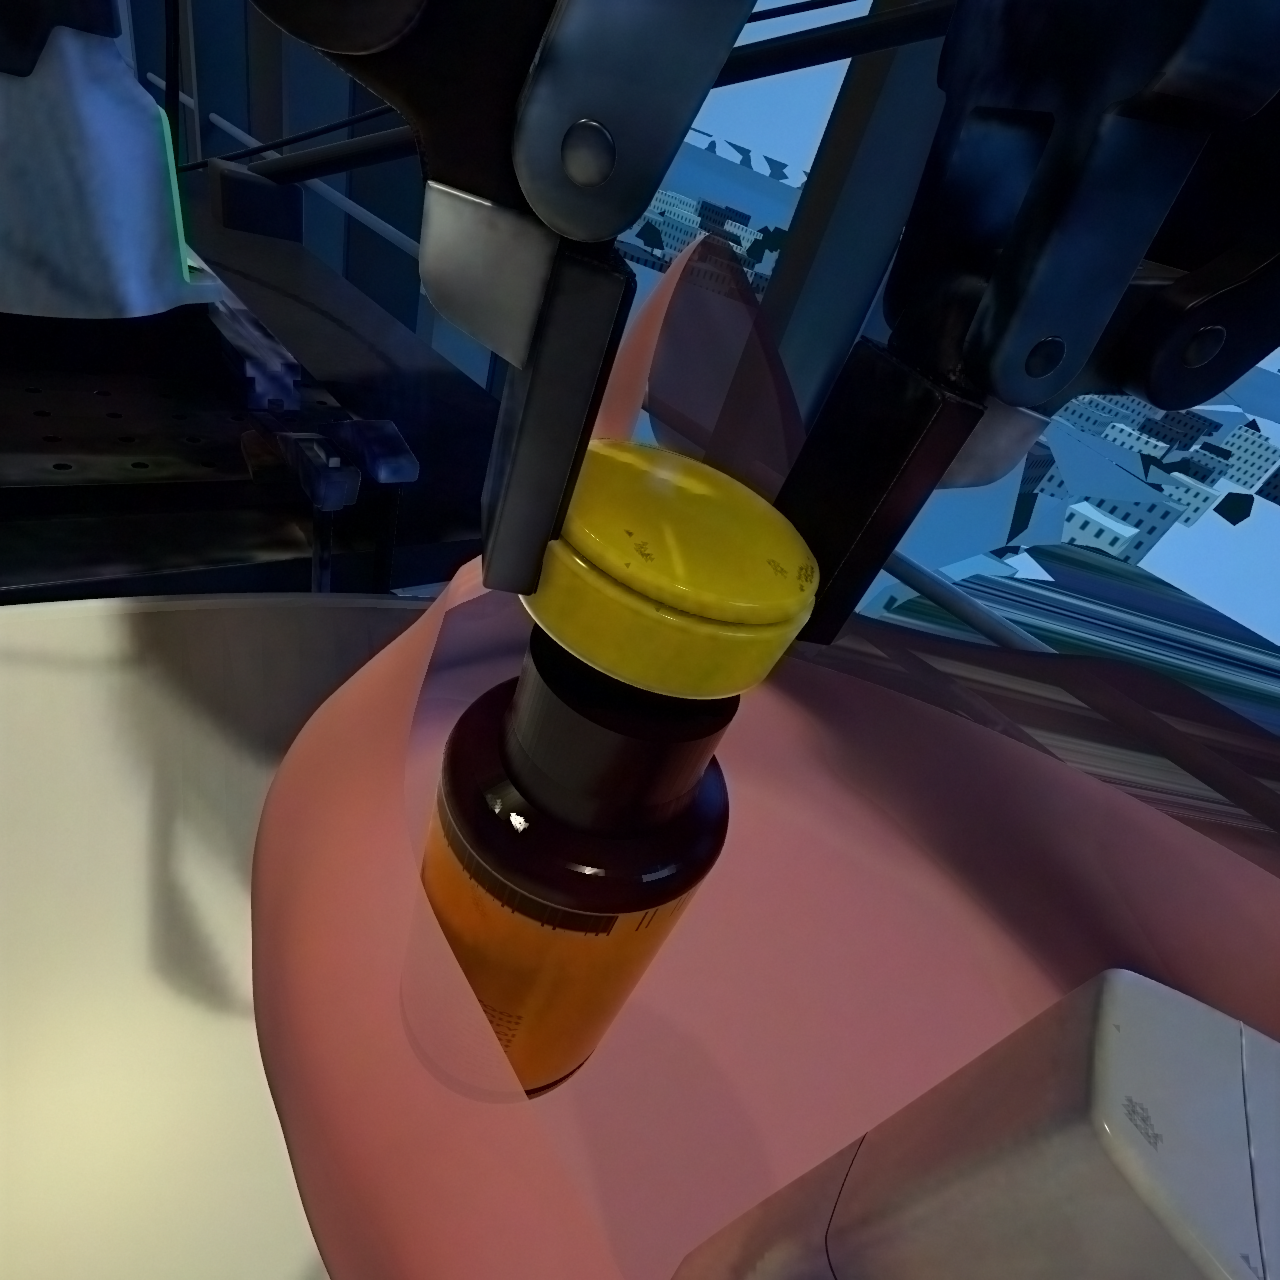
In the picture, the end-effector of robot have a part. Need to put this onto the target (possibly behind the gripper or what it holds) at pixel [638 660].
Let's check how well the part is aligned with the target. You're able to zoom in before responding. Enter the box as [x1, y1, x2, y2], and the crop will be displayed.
[350, 390, 810, 850]
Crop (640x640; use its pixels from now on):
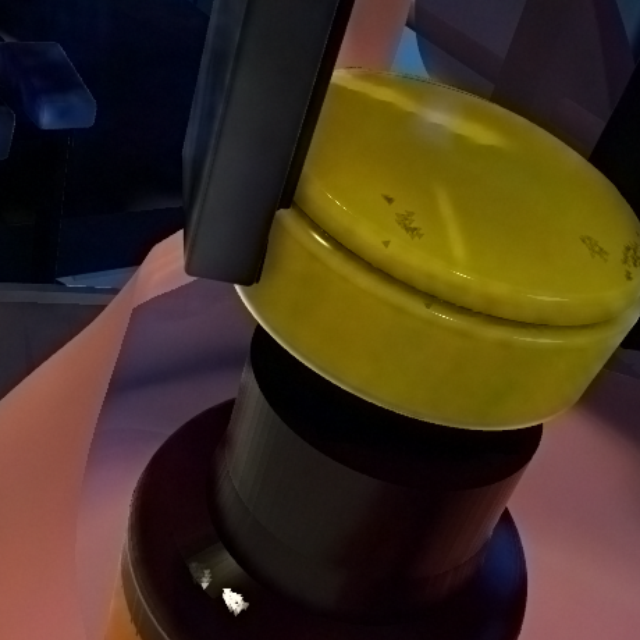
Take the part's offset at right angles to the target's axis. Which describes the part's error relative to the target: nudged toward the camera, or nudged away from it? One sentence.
It's nudged away from the camera.
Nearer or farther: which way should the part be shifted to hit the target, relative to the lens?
Nearer
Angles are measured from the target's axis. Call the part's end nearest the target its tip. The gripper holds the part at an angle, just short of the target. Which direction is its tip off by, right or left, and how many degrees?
Left, 3 degrees
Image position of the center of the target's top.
(401, 375)
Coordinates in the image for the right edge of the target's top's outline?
(544, 432)
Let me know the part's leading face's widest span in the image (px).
392 px
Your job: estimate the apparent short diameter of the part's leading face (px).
207 px
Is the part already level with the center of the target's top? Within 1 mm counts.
no
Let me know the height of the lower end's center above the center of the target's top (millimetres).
7.6 mm
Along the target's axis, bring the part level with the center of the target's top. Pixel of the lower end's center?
(394, 344)
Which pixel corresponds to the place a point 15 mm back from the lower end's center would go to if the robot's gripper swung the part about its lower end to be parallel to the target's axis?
(465, 161)
